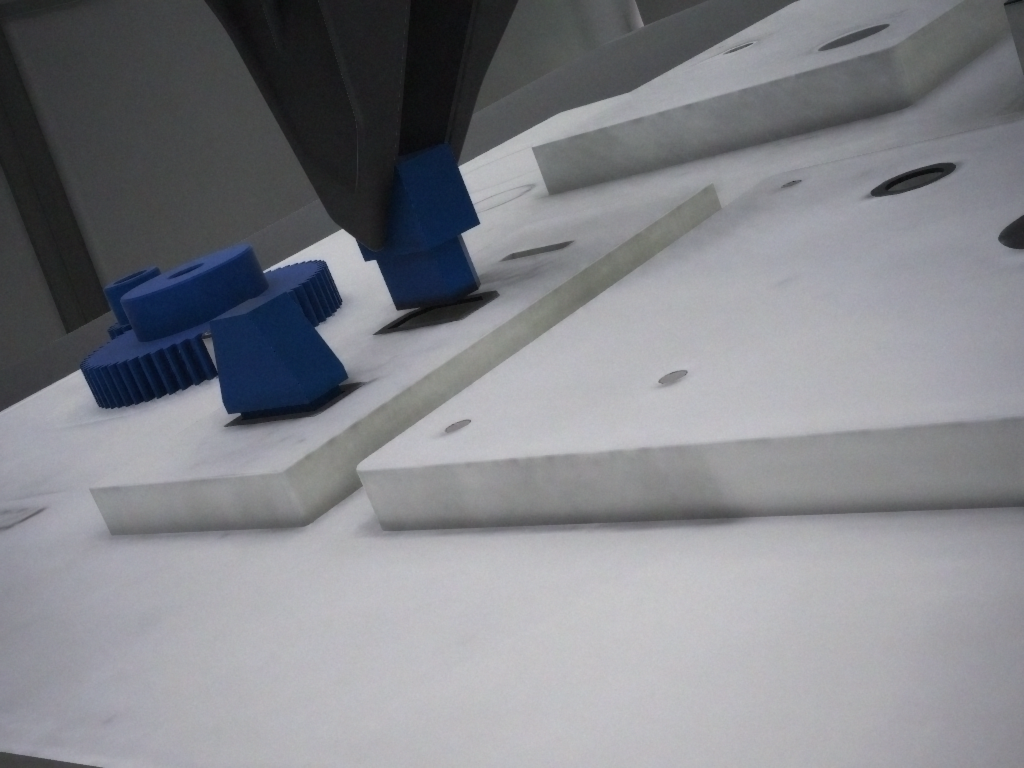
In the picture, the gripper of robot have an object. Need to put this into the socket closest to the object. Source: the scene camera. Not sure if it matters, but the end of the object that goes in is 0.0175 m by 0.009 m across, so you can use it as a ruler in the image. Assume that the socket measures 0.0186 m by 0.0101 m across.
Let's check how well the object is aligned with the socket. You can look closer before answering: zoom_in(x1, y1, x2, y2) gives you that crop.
zoom_in(300, 140, 550, 390)
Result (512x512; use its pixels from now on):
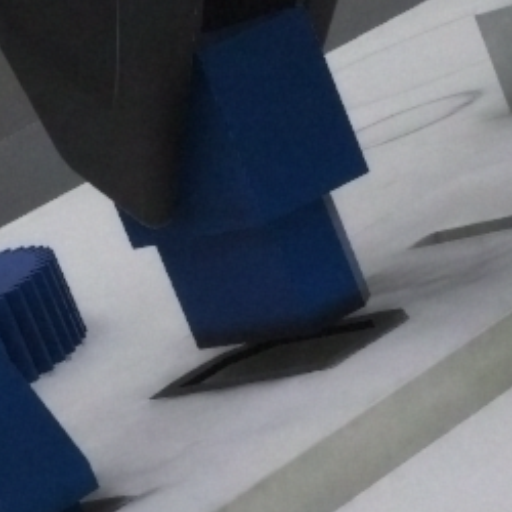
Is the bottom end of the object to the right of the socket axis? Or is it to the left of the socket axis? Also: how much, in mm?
Right, 1.5 mm
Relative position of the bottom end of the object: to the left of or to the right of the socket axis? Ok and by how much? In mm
Right, 1.5 mm
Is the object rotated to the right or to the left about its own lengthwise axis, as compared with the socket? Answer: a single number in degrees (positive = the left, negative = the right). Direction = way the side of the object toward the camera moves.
+10
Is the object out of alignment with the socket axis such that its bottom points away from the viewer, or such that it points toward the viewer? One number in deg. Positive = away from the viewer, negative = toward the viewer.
-1
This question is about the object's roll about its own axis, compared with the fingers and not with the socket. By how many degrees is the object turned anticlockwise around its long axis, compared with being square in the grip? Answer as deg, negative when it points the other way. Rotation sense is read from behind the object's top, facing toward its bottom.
-3
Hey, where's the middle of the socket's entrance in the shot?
(286, 351)
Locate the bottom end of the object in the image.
(293, 320)
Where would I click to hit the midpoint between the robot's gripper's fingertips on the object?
(167, 164)
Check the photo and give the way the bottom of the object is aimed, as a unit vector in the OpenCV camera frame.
[0.36, 0.90, 0.23]
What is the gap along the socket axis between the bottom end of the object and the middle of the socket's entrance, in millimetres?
1.8 mm
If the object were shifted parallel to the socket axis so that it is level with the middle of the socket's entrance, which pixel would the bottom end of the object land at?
(301, 340)
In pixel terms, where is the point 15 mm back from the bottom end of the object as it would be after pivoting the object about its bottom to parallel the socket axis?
(227, 157)
